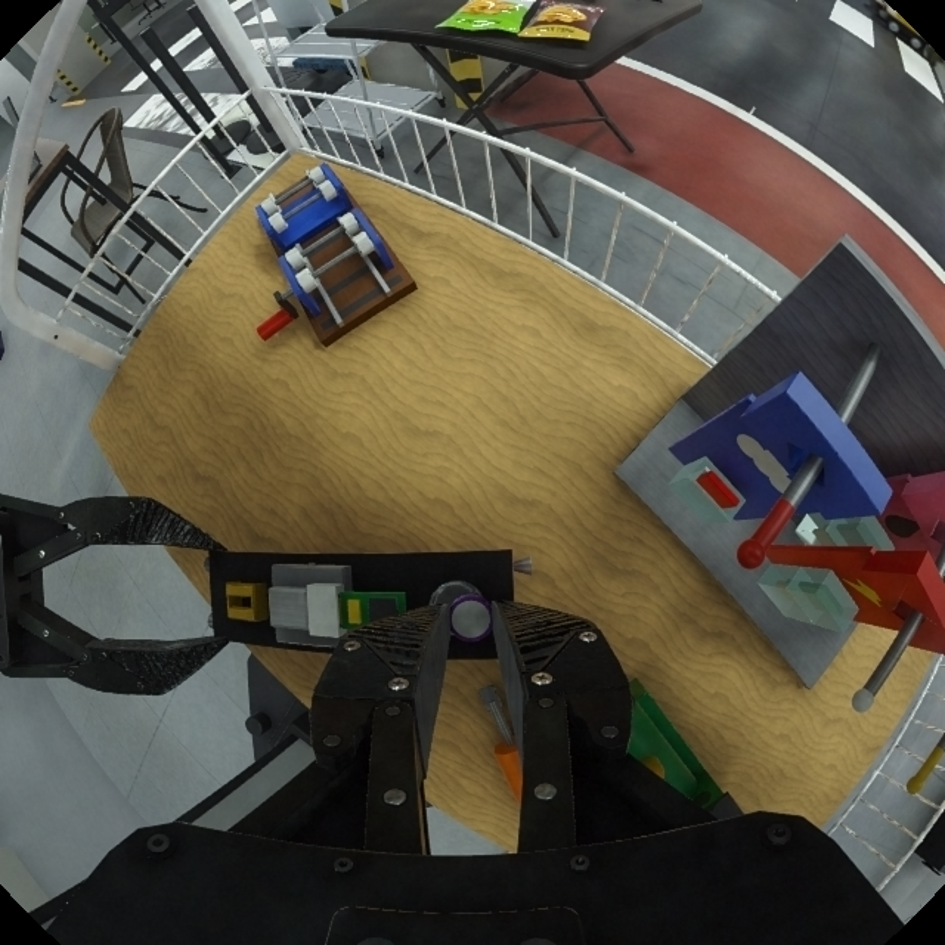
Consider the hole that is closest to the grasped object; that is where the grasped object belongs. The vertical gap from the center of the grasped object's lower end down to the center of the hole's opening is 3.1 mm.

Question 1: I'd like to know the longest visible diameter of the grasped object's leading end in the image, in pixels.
44
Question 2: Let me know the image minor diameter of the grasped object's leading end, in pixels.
43
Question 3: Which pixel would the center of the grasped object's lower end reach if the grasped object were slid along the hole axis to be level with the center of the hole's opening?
x=471, y=614
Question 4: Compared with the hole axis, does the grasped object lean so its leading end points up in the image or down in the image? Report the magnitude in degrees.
3 degrees down
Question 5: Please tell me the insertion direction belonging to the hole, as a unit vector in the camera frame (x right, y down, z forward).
[0.11, 0.14, 0.98]
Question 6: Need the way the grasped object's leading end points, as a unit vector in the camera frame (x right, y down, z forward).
[0.01, 0.19, 0.98]
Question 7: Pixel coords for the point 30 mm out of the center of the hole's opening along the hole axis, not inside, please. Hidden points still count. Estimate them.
x=442, y=624
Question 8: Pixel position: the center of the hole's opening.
x=455, y=609
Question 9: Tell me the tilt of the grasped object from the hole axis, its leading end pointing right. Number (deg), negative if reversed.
-6
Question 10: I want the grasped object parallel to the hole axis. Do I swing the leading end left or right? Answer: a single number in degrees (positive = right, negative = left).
6
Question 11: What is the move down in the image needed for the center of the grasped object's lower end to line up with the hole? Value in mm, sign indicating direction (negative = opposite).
-1.9
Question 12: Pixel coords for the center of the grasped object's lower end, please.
x=471, y=615
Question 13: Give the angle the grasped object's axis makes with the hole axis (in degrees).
7
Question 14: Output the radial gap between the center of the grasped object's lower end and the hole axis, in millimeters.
7.0
